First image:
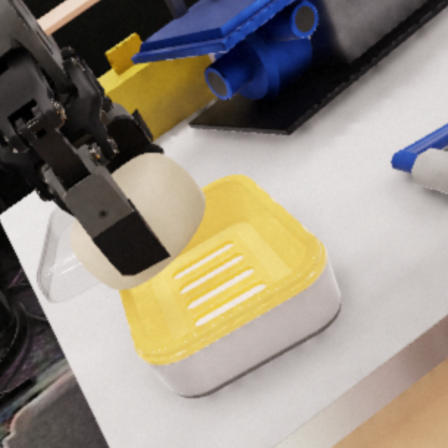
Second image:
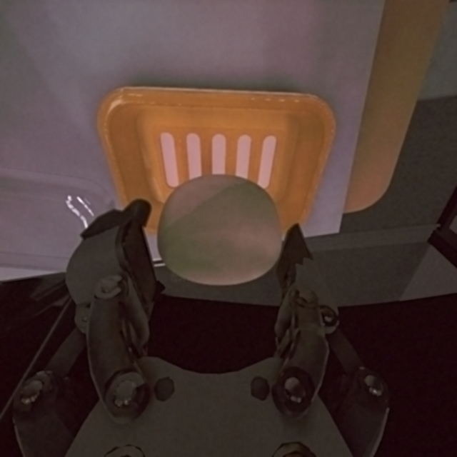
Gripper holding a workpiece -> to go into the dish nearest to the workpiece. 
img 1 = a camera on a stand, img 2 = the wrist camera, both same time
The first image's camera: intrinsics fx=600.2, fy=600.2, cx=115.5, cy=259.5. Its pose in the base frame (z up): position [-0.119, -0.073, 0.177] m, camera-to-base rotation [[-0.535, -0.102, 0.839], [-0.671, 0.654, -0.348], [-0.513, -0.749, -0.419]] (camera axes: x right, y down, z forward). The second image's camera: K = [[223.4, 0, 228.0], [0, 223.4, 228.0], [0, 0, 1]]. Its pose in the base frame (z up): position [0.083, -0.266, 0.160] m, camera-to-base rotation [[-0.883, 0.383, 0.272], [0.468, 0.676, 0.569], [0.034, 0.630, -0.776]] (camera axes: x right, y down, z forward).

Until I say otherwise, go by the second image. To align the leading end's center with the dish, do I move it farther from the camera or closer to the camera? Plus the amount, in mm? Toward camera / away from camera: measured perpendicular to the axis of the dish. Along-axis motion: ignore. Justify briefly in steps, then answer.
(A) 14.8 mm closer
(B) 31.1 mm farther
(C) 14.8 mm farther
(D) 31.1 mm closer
The second image: leading end at (220, 215), dish at (218, 180)
The first image: leading end at (156, 240), dish at (197, 249)
Let g be the gap along the axis, d the offset away from the second image's camera, and s the offset to the right in the second image
s ≈ 0.9 mm
In the second image it looks 20.5 mm out along the axis: 0.45 g + 0.89 d - 0.01 s = 20.5
In the first image it looks 13.8 mm out along the axis: 0.88 g - 0.01 d - 0.47 s = 13.8
Solving: g = 16.3 mm, d = 14.8 mm
Final answer: A

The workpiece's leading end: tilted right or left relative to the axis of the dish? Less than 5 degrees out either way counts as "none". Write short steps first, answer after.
Leading end at (220, 215)
30 mm back along its center line: (219, 258)
If it were straight, that would be at (220, 250)
The difference has a component of 1.3 px left
At about 1.95 px/mm, that's 1.3 / 1.95 = 0.7 mm
Its back end leans asin(0.7 / 30) = 1° that way, so its leading end points right
Final answer: none

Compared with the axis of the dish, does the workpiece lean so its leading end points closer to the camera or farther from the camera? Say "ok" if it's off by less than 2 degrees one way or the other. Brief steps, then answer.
Leading end at (220, 215)
30 mm back along its center line: (219, 258)
If it were straight, that would be at (220, 250)
The difference has a component of 9.1 px farther from the camera
At about 1.37 px/mm, that's 9.1 / 1.37 = 6.6 mm
Its back end leans asin(6.6 / 30) = 13° that way, so its leading end points closer to the camera
Final answer: Closer
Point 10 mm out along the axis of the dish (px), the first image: (187, 233)
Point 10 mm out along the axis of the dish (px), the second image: (218, 188)
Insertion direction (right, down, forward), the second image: [-0.03, -0.63, 0.78]
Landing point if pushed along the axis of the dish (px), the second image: (220, 200)
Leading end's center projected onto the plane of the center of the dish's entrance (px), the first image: (172, 265)

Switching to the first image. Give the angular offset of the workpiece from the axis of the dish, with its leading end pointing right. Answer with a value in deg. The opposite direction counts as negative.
13

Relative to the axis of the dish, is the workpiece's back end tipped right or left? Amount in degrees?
13 degrees left
